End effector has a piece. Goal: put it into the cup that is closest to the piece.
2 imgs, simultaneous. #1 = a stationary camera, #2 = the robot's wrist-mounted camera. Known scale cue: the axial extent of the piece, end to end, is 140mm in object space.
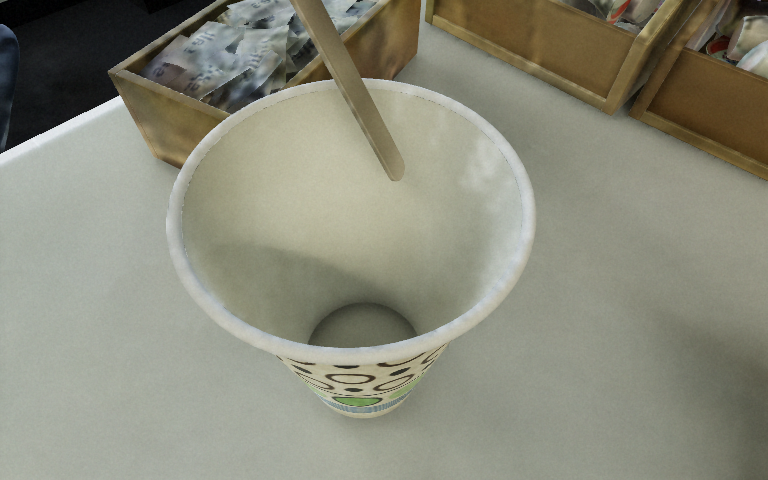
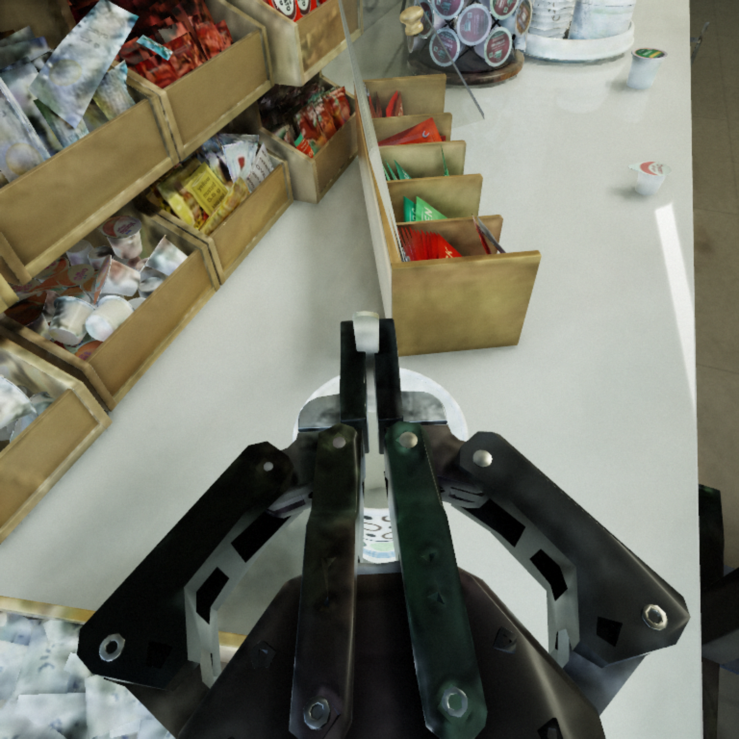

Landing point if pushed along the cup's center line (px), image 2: (371, 414)
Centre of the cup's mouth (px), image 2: (380, 431)
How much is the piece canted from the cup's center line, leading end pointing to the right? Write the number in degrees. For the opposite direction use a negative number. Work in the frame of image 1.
25
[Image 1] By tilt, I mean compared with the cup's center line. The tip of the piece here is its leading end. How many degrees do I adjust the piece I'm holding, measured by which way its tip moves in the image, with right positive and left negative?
-25°
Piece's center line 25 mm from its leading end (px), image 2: (370, 402)
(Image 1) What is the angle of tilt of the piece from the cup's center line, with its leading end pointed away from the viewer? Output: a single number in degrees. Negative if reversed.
-9
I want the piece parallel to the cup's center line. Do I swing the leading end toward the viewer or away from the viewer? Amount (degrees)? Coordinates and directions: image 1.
Away, 9°
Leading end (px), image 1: (400, 177)
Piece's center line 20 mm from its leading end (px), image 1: (363, 107)
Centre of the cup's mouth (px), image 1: (353, 185)
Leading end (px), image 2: (371, 411)
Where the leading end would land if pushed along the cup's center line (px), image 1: (400, 185)
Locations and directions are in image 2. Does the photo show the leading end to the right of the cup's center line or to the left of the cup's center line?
Left
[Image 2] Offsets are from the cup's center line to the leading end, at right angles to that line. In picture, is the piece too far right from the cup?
No
